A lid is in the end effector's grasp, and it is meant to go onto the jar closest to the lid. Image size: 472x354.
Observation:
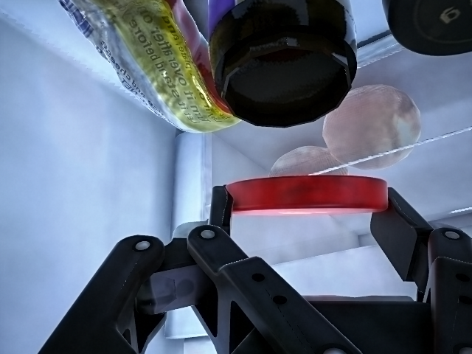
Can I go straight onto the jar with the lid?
No. Tilt the lid's back end 4 degrees right and 18 degrees closer to the camera, pivoting on its leading end. Shift the lid 3 mm left and 5 mm closer to the camera. Then slide it straight on.

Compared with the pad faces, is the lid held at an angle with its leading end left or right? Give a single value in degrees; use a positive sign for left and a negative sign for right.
0

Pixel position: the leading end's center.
(303, 185)

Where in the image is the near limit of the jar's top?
(280, 46)

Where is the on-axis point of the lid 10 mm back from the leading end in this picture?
(304, 210)

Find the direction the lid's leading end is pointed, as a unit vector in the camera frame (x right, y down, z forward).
[-0.01, -0.99, 0.13]

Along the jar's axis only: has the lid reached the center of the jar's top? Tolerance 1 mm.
No

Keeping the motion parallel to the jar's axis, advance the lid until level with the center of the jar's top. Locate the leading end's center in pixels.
(293, 98)
